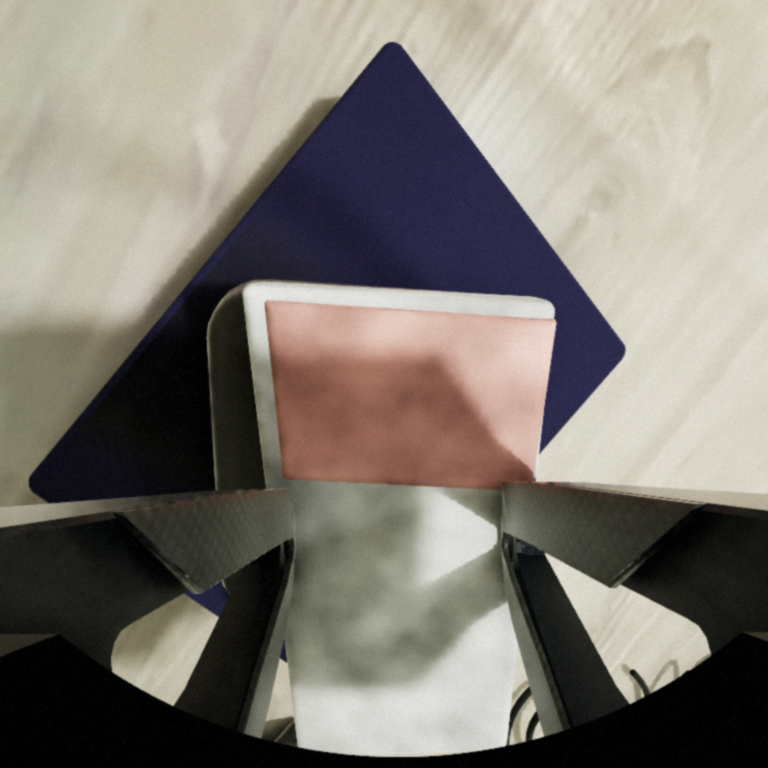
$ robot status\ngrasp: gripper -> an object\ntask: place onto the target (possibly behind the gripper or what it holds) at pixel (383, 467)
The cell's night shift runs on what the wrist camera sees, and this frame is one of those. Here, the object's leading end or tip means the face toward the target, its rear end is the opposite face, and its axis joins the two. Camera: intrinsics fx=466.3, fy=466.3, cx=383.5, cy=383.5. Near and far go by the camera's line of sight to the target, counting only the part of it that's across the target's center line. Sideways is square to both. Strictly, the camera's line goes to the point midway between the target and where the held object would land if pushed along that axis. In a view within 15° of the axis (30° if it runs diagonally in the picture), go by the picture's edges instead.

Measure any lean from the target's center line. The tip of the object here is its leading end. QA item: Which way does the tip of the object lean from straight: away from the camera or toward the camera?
The tip leans 7° away from the camera.
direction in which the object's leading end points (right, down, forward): [0.02, -0.26, 0.97]

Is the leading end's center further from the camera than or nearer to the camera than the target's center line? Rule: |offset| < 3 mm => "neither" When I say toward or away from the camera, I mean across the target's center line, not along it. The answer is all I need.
neither
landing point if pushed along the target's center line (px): [380, 467]

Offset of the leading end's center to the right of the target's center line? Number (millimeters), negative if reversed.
-0.8

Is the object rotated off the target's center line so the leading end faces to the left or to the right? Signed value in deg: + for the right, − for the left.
12

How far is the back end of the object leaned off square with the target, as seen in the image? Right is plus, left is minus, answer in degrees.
-12°
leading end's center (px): [406, 526]
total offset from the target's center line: 0.8 mm
